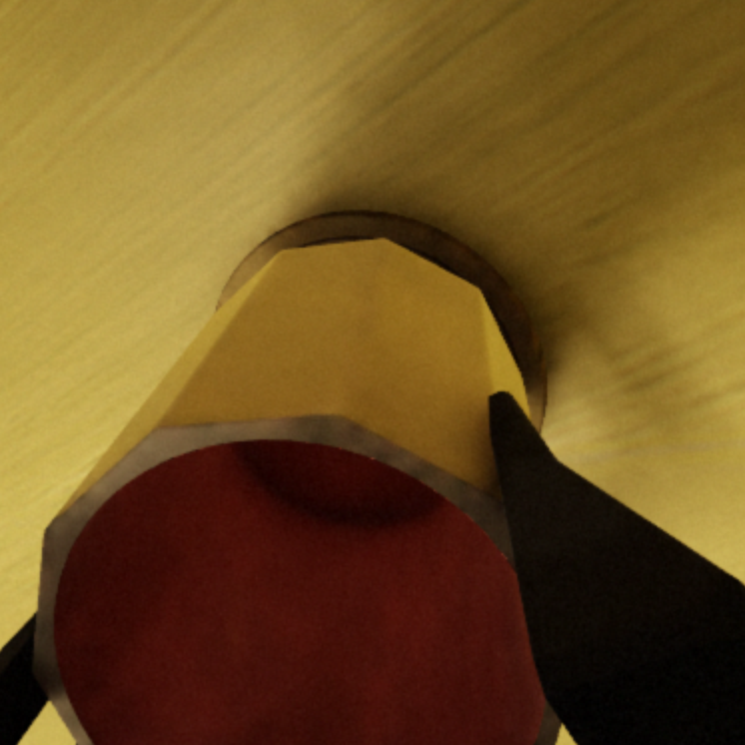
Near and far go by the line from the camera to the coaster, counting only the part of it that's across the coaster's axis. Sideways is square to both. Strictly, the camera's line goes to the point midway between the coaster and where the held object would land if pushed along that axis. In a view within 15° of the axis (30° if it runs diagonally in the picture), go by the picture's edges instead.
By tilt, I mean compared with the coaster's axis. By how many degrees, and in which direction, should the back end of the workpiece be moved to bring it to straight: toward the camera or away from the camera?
9°, away from the camera

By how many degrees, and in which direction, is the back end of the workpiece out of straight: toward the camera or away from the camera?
9°, toward the camera

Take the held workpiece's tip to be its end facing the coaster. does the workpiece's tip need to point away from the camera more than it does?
no

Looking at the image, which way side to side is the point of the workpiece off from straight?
Left

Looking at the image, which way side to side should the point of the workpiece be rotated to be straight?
Right

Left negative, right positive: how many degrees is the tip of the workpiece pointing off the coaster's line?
-7°

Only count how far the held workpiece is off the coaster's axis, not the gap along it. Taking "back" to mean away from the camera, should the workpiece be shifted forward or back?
back

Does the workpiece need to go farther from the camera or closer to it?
Farther from the camera, by 10.9 mm.
